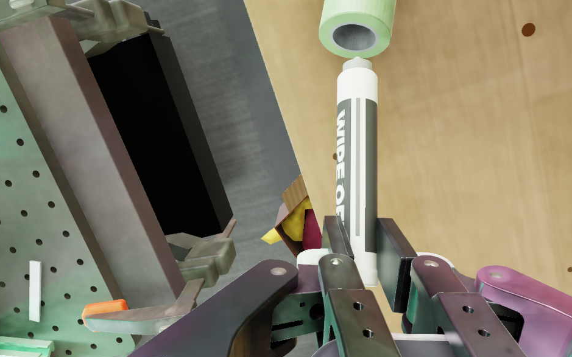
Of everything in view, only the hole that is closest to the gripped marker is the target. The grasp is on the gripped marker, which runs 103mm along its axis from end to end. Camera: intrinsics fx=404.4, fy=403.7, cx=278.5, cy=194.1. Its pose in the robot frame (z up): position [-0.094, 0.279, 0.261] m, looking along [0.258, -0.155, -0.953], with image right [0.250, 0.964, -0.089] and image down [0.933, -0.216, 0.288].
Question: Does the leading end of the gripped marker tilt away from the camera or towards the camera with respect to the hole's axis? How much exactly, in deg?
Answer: towards, 5°
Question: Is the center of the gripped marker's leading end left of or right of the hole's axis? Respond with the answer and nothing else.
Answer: right
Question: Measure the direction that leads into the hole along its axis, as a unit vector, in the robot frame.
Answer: [-0.78, 0.35, -0.52]
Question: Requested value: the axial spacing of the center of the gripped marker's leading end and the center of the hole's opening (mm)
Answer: 13.8 mm
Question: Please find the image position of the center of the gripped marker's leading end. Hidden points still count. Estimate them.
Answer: (357, 57)
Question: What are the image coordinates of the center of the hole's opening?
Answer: (353, 37)
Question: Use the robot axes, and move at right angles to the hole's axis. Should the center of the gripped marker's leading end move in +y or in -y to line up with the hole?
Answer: -y
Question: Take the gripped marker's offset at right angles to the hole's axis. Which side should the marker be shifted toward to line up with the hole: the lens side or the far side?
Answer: the far side
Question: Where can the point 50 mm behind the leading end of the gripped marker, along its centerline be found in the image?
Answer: (356, 163)
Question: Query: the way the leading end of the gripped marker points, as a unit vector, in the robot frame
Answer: [-0.86, 0.22, -0.46]
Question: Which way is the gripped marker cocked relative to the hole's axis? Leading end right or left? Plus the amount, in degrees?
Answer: left, 8°
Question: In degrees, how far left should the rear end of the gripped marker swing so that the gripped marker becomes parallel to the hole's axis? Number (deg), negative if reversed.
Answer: 8
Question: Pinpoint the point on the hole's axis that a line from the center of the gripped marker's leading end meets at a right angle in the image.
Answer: (349, 63)
